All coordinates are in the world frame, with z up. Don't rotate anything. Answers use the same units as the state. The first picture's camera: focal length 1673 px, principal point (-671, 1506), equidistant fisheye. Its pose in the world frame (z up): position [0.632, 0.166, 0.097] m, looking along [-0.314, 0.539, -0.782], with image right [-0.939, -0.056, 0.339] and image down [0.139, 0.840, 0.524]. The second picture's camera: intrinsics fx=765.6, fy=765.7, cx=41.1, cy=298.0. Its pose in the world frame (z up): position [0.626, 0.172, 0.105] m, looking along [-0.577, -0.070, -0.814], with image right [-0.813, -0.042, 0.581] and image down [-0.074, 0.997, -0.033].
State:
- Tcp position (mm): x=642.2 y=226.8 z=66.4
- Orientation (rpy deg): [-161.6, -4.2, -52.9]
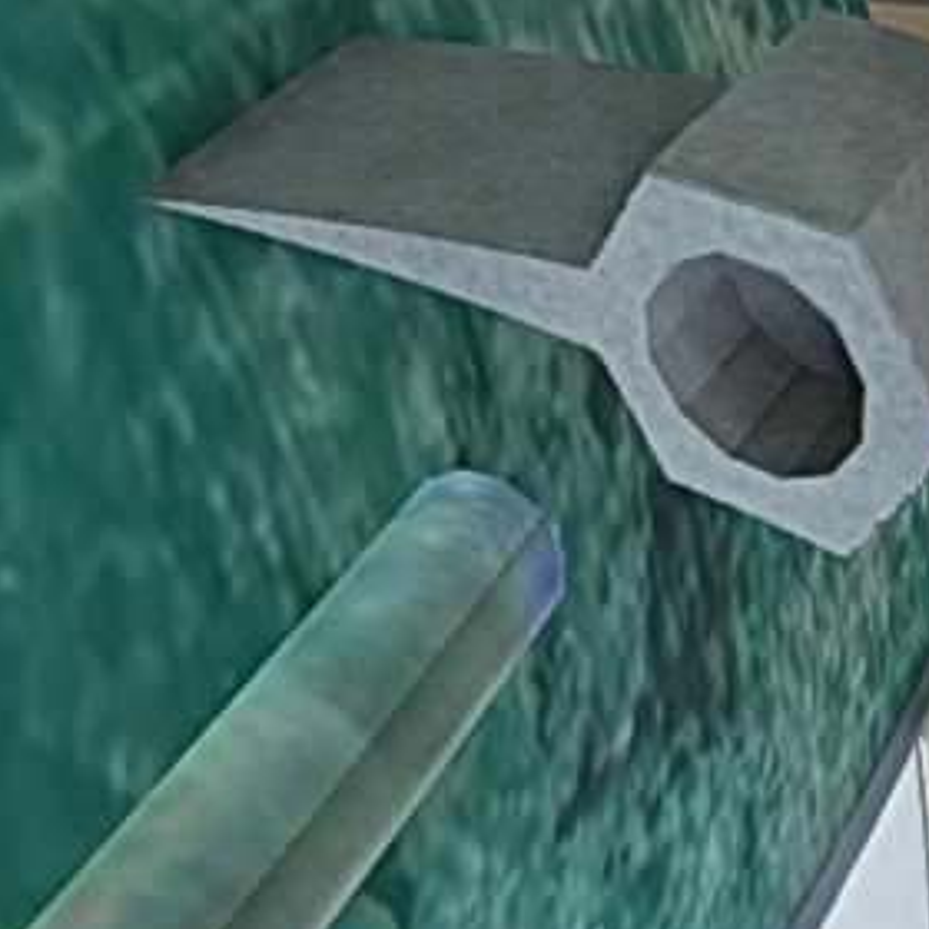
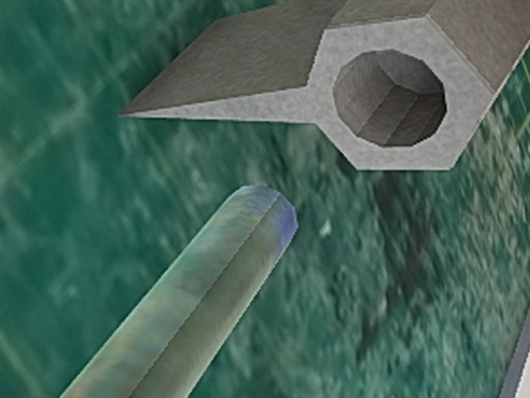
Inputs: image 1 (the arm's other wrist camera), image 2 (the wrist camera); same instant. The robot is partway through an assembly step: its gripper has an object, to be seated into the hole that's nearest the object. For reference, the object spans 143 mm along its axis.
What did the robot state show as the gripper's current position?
x=642.2 y=226.8 z=66.4
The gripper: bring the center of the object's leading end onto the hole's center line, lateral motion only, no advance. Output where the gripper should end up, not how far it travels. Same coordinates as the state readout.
x=641.9 y=227.1 z=72.3
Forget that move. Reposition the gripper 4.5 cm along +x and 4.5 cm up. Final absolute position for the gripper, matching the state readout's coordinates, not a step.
x=687.2 y=226.8 z=111.4
